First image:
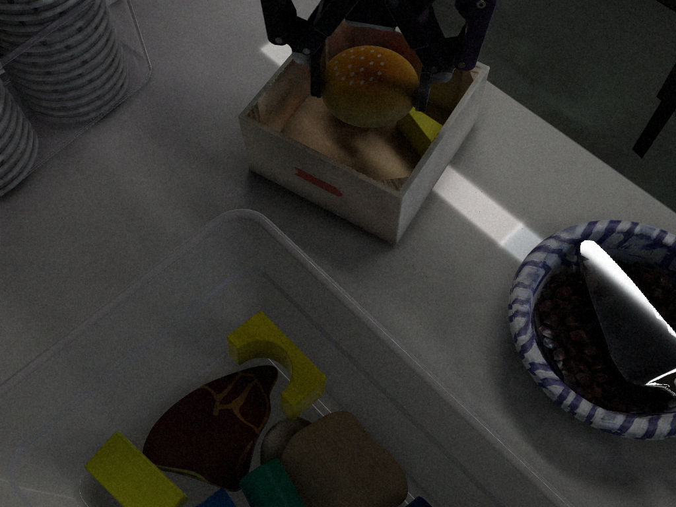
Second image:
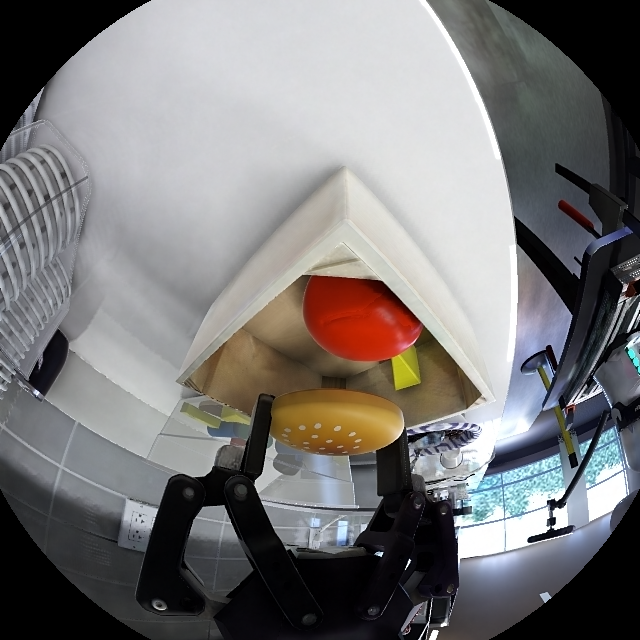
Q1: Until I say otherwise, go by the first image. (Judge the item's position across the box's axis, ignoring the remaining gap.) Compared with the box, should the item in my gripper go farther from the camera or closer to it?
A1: It should go farther from the camera.
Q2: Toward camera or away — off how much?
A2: 4.6 mm toward the camera.
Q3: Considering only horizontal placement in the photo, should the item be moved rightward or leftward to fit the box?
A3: It should be moved leftward.
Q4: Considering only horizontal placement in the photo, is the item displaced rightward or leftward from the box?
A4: It's displaced rightward.
